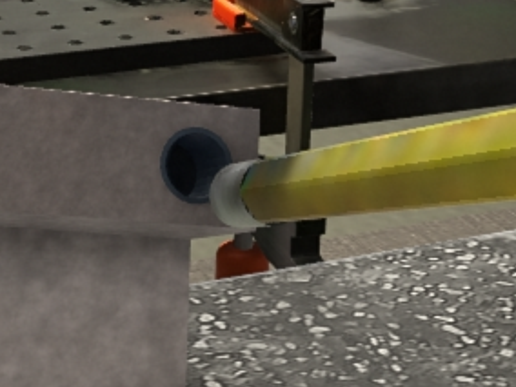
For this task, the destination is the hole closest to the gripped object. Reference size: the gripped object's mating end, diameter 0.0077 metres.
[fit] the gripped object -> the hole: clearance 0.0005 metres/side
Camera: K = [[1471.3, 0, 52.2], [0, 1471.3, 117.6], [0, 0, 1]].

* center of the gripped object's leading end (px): (233, 196)
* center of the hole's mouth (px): (196, 165)
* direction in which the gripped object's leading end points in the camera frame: [-0.24, 0.10, 0.97]
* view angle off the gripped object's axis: 21°
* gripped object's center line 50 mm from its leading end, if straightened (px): (449, 154)
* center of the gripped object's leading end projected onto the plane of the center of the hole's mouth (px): (186, 205)
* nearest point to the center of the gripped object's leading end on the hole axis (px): (244, 153)
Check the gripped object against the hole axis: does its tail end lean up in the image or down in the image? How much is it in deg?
down, 1°
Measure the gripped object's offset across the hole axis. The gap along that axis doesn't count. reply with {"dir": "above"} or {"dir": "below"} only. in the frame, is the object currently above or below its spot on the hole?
{"dir": "below"}
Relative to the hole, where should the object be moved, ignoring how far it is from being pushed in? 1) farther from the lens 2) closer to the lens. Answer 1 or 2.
1
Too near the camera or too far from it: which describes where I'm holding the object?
Too near the camera.
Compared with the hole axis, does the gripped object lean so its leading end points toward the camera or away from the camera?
away
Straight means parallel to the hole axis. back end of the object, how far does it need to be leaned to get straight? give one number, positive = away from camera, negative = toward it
+2°
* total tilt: 2°
